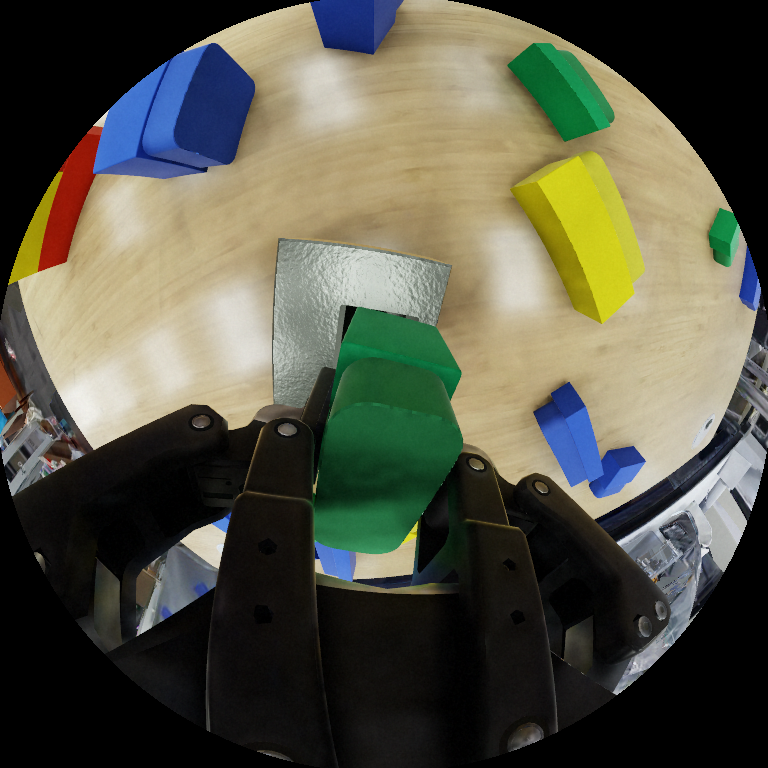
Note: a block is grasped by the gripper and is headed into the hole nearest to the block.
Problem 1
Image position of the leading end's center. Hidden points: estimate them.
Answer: (377, 387)
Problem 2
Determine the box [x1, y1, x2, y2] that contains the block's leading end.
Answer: [330, 305, 437, 448]
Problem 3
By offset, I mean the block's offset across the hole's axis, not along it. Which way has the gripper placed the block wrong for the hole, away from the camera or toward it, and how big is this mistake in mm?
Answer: Toward the camera, 2 mm.
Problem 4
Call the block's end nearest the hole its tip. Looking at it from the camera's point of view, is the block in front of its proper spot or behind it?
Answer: front
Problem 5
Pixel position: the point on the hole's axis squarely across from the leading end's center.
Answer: (367, 390)
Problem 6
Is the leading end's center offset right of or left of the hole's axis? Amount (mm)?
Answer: Right, 4 mm
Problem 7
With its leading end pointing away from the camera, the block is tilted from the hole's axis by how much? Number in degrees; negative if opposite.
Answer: 1
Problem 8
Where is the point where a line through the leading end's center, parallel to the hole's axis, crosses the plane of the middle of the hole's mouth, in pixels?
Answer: (377, 376)
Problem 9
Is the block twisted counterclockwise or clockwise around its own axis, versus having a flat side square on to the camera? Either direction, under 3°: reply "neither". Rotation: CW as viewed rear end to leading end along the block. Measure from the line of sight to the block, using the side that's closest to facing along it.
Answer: Clockwise
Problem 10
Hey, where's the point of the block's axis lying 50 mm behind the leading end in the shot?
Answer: (372, 480)
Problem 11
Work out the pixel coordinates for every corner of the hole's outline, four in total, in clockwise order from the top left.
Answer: (340, 304), (419, 317), (389, 436), (327, 428)
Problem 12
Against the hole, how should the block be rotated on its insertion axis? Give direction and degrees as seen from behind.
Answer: Anticlockwise 4°
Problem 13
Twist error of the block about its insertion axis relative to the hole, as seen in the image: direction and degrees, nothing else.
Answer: clockwise 4°
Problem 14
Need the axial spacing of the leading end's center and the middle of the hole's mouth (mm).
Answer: 10 mm
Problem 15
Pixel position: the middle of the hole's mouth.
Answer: (367, 379)
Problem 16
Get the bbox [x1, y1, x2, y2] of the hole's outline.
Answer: [327, 304, 419, 436]
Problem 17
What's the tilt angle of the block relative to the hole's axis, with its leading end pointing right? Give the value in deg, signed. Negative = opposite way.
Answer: 2
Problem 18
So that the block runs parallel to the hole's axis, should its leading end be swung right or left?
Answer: Left
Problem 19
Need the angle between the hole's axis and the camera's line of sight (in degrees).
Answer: 29°
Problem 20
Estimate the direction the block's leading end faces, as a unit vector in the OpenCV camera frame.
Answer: [0.01, -0.49, 0.87]
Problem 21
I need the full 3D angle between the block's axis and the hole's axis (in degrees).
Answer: 2°
